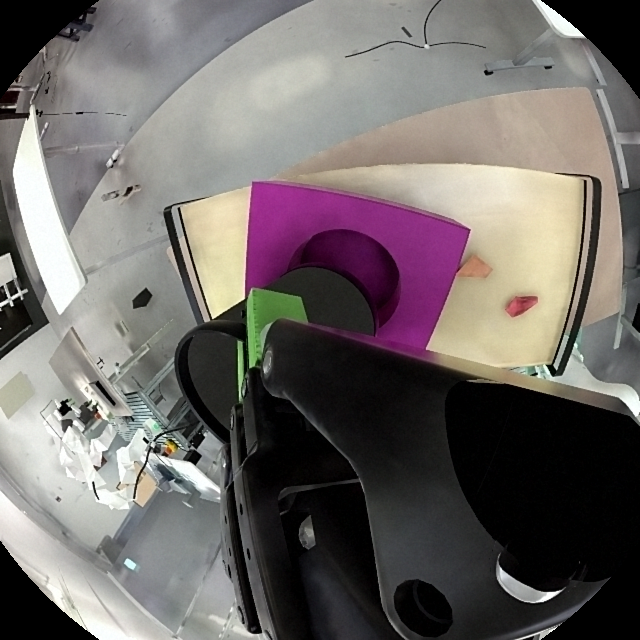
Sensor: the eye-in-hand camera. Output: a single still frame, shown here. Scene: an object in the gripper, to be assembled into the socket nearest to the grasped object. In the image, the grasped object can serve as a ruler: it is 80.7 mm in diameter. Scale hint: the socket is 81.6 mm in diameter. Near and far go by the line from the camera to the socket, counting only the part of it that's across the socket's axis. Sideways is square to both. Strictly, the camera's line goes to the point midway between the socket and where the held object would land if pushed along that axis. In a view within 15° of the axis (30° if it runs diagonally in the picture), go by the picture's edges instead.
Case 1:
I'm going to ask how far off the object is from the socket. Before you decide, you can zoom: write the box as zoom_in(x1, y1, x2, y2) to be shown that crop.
zoom_in(160, 190, 450, 480)
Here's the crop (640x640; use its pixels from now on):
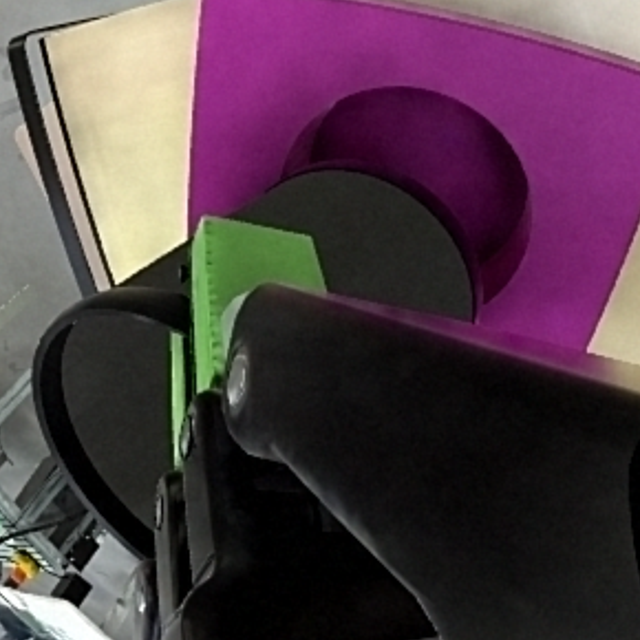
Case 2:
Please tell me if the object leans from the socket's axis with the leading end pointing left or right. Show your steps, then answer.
Leading end at (357, 283)
10 mm back along its center line: (345, 296)
If it were straight, that would be at (349, 298)
The difference has a component of 5.0 px left
At about 3.3 px/mm, that's 5.0 / 3.3 = 1.5 mm
Its back end leans asin(1.5 / 10) = 9° that way, so its leading end points right
Answer: Right
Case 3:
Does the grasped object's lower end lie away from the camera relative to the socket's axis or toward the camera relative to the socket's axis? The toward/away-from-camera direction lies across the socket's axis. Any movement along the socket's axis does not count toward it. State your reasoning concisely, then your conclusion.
Leading end at (357, 283), socket at (401, 215)
Gap along the axis ≈ 10.2 mm
Pushed straight in, it lands at (364, 268)
Its miss has a component of 64.0 px away from the camera
Scale that way ≈ 2.76 px/mm
Offset = 64.0 / 2.76 = 23.2 mm
Answer: Away
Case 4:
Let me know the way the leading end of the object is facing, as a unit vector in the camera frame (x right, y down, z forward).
[0.37, -0.41, 0.84]
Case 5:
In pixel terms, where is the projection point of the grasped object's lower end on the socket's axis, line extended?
(396, 227)
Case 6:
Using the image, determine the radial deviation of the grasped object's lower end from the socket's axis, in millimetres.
23.5 mm
